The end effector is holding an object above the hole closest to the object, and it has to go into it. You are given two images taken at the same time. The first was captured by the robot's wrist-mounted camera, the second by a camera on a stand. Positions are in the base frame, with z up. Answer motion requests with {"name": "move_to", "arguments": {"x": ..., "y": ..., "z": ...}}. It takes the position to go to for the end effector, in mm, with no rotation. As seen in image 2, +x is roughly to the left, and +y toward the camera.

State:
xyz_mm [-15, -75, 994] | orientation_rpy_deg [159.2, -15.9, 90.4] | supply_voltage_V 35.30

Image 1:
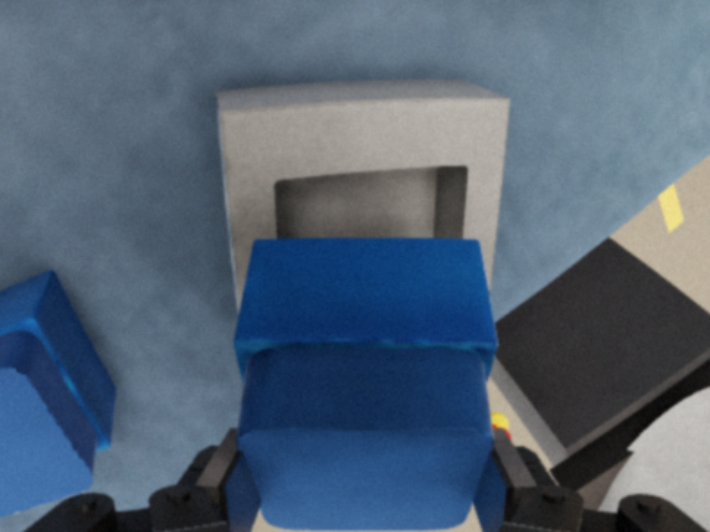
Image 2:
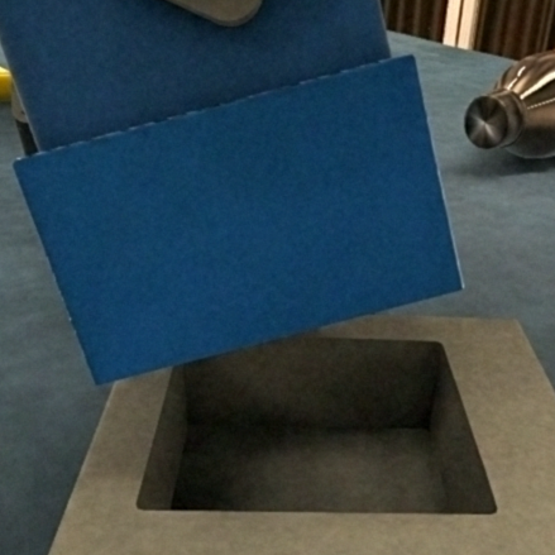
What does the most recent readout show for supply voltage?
35.30 V
